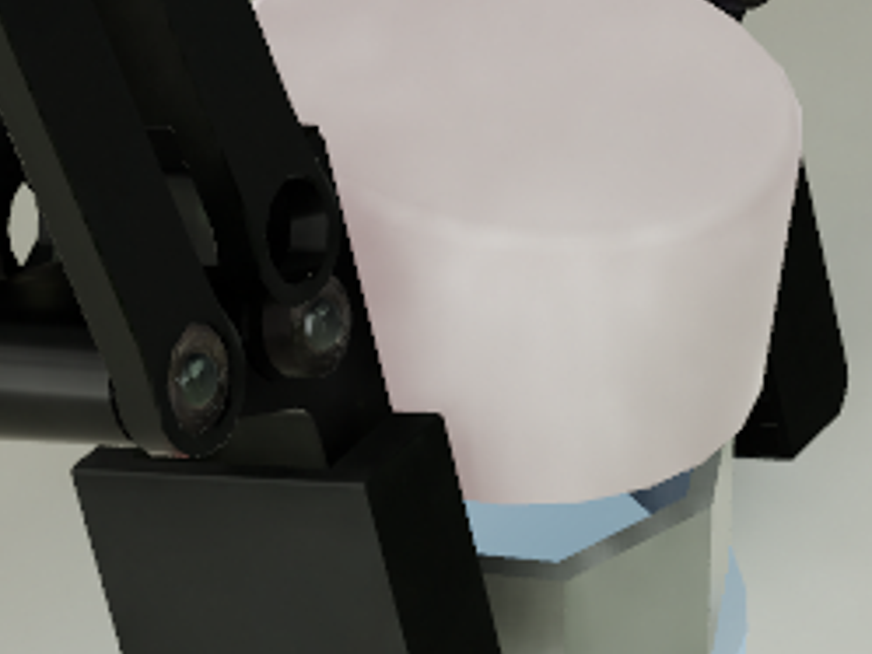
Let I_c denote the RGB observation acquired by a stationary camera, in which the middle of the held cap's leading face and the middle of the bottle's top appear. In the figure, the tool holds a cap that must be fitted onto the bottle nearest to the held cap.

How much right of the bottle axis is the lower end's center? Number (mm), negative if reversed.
-2
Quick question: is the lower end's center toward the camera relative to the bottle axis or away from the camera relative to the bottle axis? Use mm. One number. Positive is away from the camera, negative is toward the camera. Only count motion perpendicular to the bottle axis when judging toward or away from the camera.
1
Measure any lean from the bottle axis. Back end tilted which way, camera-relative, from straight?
Away from the camera.
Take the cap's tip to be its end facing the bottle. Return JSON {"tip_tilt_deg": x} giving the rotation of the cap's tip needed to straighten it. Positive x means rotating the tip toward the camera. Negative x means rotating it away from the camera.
{"tip_tilt_deg": -7}
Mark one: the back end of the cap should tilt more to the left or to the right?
left
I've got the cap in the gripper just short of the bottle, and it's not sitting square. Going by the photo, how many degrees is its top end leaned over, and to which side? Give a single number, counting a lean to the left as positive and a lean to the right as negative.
-7°
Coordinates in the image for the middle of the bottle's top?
(509, 422)
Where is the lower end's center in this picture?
(480, 334)
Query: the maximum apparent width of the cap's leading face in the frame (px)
571 px
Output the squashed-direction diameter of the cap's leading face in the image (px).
319 px
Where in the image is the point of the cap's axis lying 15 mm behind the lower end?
(515, 93)
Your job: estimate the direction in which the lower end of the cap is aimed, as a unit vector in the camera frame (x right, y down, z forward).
[-0.14, 0.85, 0.51]
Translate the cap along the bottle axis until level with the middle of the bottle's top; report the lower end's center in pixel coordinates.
(480, 415)
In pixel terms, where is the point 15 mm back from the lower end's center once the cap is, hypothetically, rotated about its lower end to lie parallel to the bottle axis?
(478, 113)
